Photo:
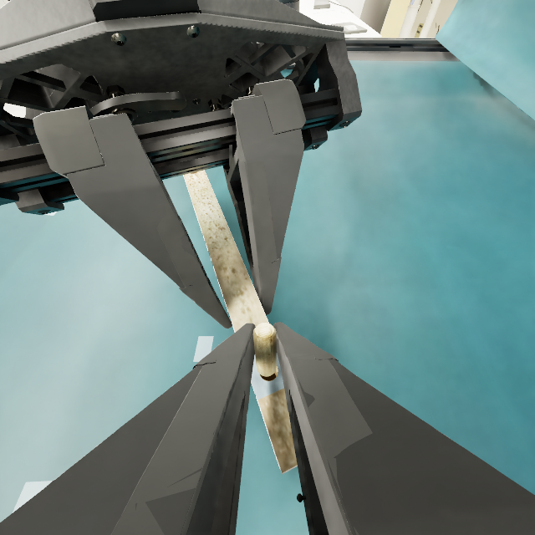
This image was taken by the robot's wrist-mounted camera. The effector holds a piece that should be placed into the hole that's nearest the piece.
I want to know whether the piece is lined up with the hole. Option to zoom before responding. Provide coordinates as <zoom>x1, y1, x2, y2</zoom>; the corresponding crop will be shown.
<zoom>230, 310, 330, 410</zoom>
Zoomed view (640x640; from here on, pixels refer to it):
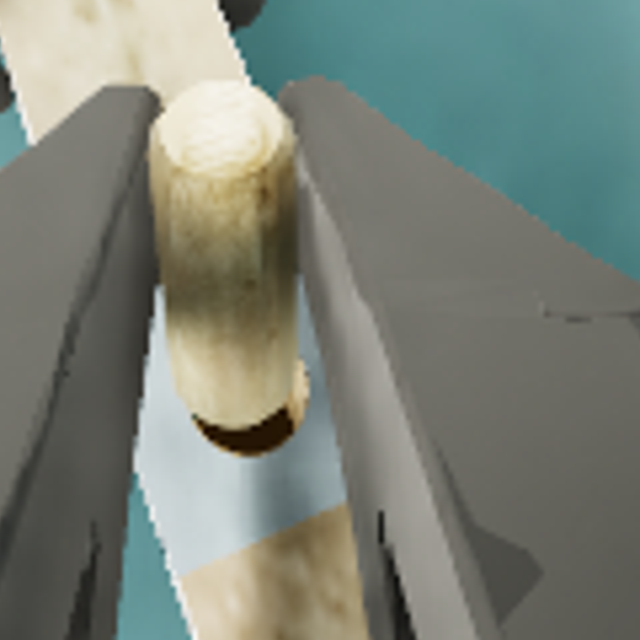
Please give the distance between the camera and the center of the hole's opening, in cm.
10.9 cm
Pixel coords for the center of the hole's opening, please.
(247, 389)
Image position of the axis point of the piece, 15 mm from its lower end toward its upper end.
(227, 237)
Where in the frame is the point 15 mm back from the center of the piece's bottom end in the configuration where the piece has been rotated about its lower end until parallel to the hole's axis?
(232, 313)
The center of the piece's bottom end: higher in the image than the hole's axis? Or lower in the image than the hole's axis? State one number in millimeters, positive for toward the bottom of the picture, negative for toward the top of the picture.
0.4
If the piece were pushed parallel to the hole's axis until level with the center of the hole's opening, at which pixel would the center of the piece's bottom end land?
(234, 395)
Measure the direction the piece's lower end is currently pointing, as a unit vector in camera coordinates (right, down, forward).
[0.03, 0.79, 0.61]
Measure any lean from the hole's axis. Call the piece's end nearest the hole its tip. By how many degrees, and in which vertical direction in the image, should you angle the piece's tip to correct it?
17° up
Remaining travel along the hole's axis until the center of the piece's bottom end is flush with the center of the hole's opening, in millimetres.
Can't tell exactly when looking along the axis: probably 0 to 7 mm. A look from the side would settle it.
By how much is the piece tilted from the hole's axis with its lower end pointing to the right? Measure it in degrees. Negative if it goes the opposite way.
1
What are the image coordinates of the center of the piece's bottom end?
(234, 378)
